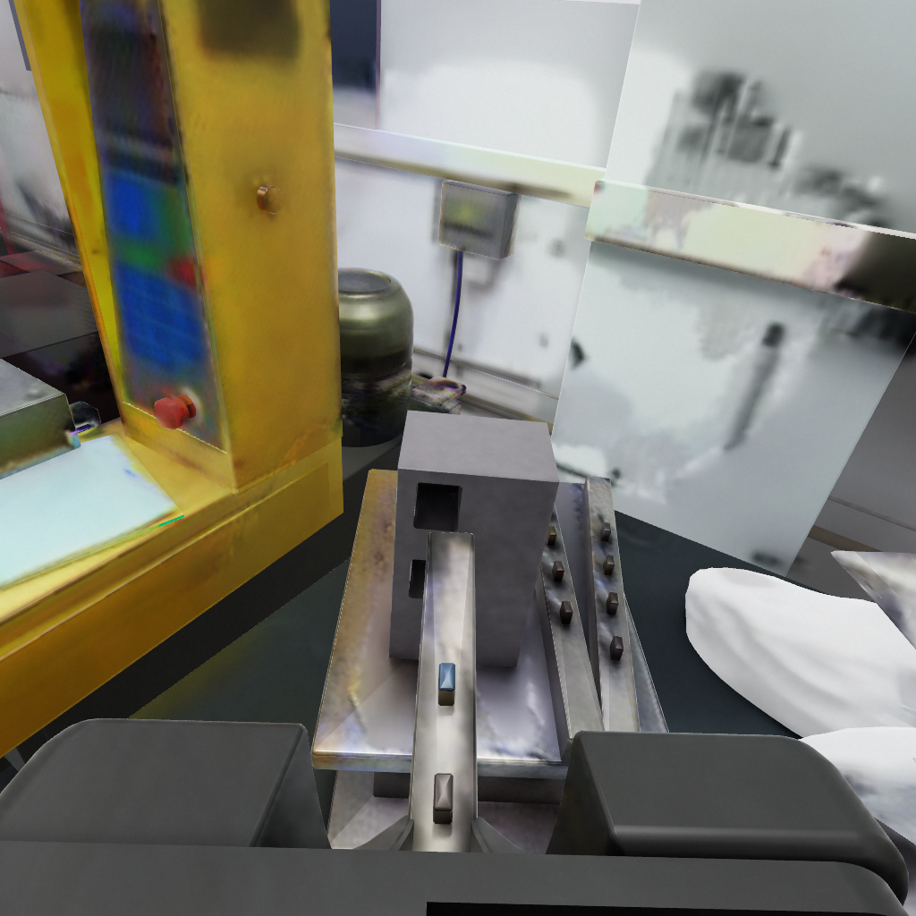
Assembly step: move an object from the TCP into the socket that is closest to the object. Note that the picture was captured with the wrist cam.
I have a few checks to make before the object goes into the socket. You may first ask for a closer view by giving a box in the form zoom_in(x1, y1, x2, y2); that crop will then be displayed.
zoom_in(190, 390, 580, 780)
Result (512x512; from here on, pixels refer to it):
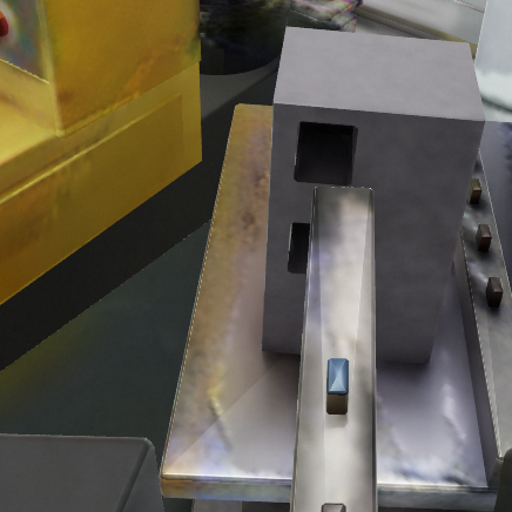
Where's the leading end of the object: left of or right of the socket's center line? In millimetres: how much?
Right, 5.8 mm
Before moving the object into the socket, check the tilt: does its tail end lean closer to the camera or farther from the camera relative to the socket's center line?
Farther
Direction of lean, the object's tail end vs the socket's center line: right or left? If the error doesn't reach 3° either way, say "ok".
ok
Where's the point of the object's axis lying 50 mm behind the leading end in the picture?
(337, 382)
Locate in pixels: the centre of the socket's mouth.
(325, 154)
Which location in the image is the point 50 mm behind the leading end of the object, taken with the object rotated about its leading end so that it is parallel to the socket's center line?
(336, 368)
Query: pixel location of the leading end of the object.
(342, 211)
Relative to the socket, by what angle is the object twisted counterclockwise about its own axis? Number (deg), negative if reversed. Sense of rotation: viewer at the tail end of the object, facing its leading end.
4
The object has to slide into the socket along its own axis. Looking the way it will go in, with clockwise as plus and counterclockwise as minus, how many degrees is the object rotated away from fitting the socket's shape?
-4°
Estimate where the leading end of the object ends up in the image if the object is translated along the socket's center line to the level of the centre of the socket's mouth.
(344, 154)
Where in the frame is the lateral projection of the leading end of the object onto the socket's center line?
(321, 211)
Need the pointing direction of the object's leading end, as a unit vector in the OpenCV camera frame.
[0.01, -0.63, 0.77]
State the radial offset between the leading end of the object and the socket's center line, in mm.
5.8 mm
